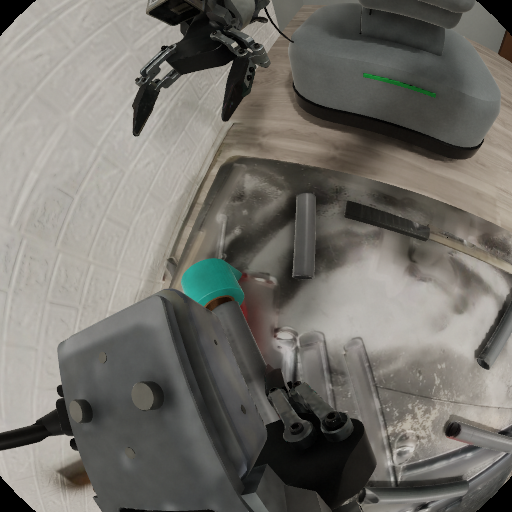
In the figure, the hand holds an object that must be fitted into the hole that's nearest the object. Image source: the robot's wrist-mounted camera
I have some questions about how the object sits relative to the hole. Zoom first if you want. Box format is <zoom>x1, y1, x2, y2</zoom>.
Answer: <zoom>180, 290, 310, 420</zoom>
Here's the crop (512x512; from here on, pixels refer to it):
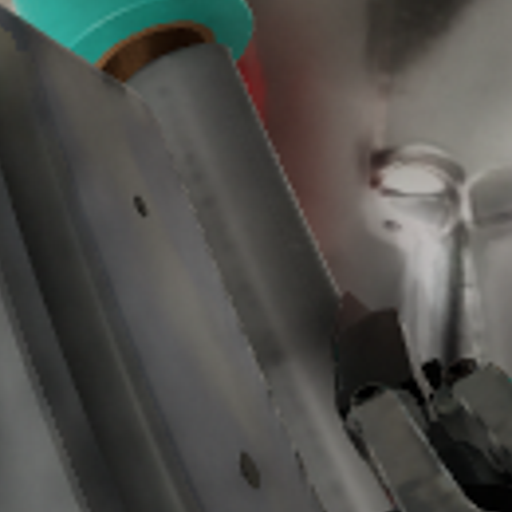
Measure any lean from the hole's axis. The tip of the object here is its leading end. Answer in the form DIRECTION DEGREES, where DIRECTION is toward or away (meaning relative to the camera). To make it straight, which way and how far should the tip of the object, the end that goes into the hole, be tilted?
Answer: away 8.7
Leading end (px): (177, 70)
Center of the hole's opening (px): (153, 63)
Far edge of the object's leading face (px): (185, 86)
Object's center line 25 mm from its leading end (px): (221, 175)
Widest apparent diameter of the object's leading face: 111 px
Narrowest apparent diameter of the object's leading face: 37 px
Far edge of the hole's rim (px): (164, 87)
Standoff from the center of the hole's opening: 4 mm
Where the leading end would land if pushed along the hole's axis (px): (170, 55)
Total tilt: 9.3 degrees
